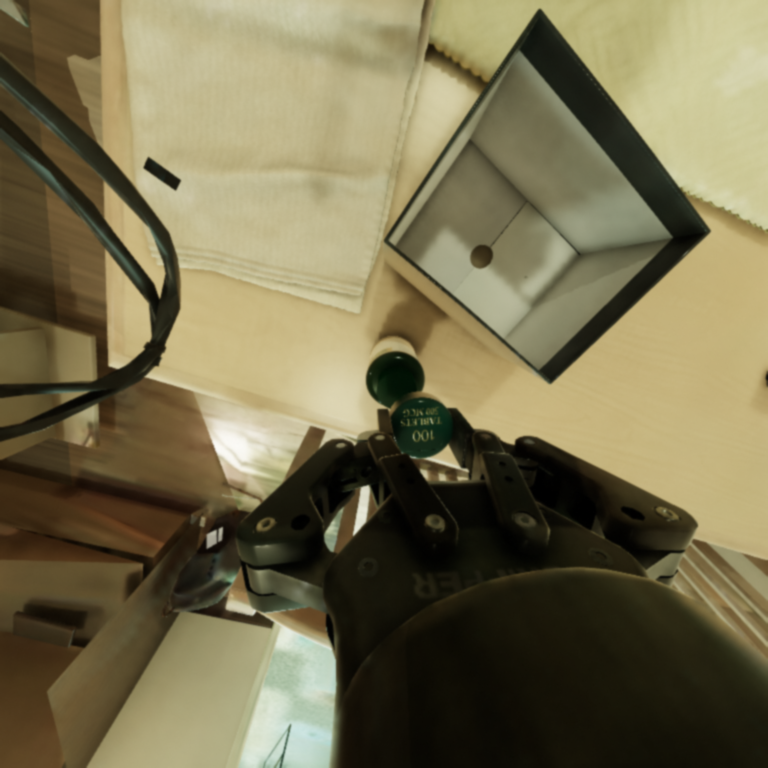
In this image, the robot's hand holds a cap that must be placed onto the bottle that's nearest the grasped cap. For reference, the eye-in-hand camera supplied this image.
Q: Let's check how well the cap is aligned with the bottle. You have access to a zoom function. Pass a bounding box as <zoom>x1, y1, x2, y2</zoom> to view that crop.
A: <zoom>330, 340, 470, 480</zoom>
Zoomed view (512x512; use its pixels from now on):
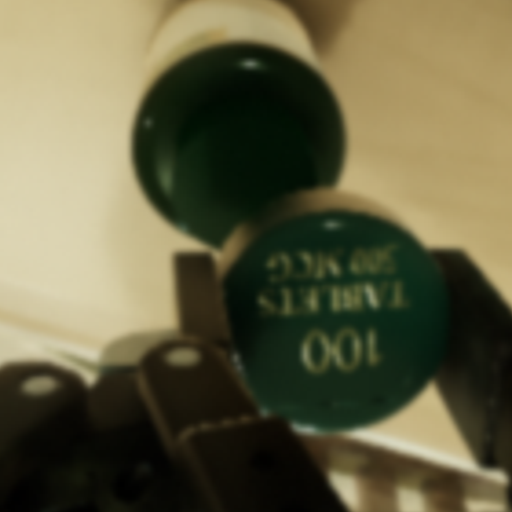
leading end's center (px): (320, 293)
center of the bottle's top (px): (244, 188)
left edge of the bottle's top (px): (171, 202)
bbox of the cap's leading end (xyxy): [211, 188, 430, 393]
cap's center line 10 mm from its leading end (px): (329, 316)
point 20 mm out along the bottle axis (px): (249, 228)
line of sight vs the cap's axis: 23.8°
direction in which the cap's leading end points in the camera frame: [-0.02, -0.25, 0.97]
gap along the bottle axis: 32 mm
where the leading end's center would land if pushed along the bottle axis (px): (301, 220)
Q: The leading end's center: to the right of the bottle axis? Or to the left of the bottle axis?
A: right
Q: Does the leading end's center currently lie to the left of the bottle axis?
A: no
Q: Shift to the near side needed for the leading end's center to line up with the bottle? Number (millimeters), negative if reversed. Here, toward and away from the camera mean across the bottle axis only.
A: 10
